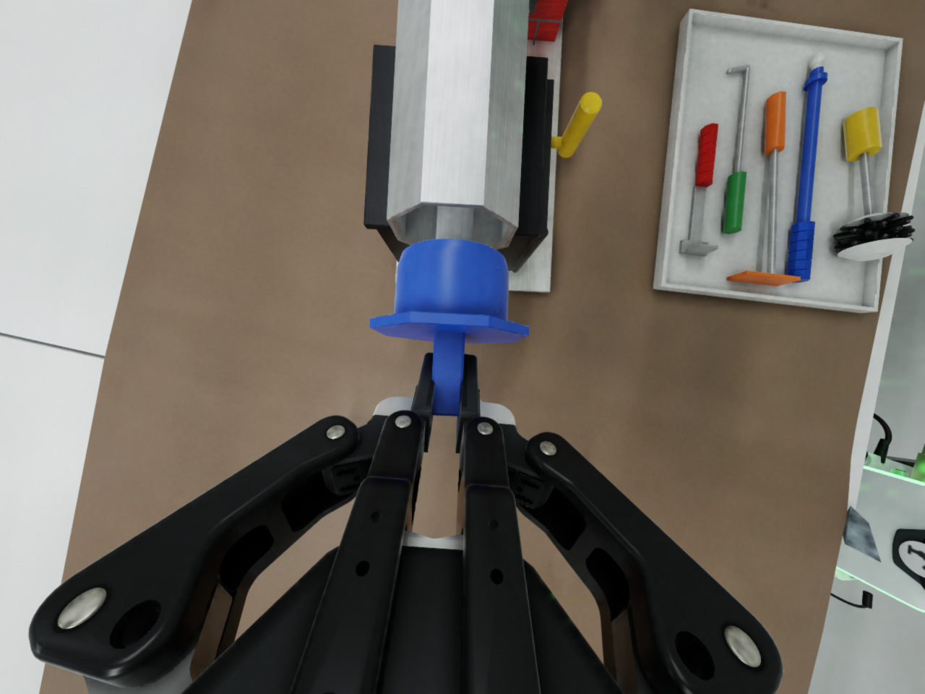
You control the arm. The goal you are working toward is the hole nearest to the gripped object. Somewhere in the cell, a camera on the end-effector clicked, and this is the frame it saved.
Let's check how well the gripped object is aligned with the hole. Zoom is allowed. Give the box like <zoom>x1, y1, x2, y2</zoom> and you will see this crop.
<zoom>180, 120, 560, 500</zoom>
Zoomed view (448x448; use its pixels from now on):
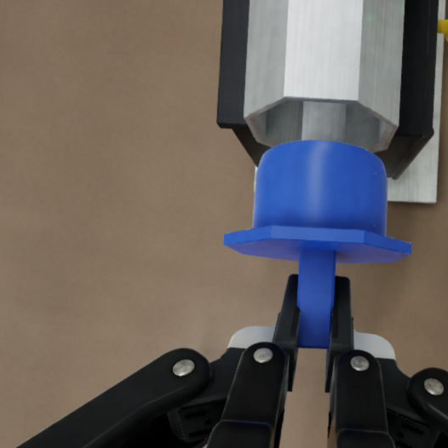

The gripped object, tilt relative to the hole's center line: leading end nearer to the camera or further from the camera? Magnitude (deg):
4 degrees further

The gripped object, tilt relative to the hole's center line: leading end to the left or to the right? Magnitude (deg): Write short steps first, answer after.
Leading end at [323, 167]
50 mm back along its center line: [316, 300]
If it were straight, that would be at [316, 300]
The difference has a component of 0.0 px to the right
At about 2.71 px/mm, that's 0.0 / 2.71 = 0.0 mm
Its tail end leans asin(0.0 / 50) = 0° that way
So: 0 degrees

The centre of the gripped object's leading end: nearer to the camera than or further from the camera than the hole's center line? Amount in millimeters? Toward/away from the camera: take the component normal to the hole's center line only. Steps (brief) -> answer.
Leading end at [323, 167], hole at [321, 135]
Gap along the axis ≈ 16.5 mm
Pushed straight in, it lands at [325, 123]
Its miss has a component of 11.9 px nearer to the camera
Scale that way ≈ 1.06 px/mm
Offset = 11.9 / 1.06 = 11.2 mm
So: 11.2 mm nearer

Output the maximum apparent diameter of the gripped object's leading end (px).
125

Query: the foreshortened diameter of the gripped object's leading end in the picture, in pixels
47
